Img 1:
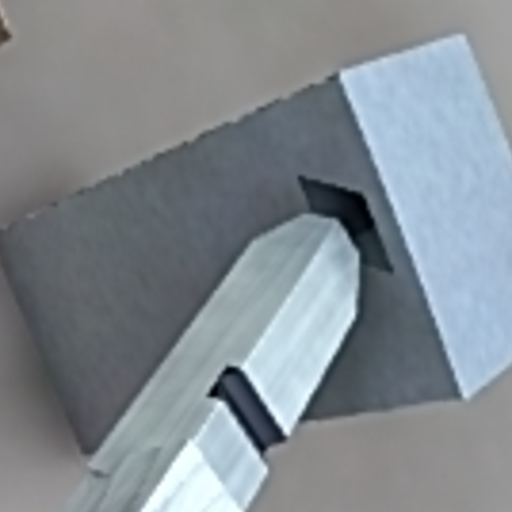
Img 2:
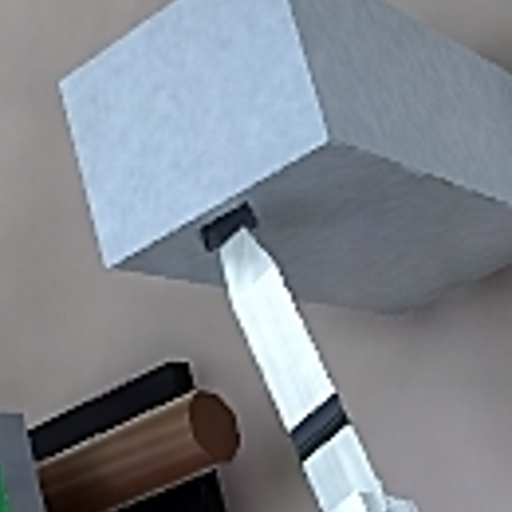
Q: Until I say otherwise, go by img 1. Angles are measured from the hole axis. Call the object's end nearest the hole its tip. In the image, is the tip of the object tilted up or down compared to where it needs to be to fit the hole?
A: up
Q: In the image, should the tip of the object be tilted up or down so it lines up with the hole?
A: down
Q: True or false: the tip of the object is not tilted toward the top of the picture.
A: False
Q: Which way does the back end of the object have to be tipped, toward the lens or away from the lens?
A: Away from the lens
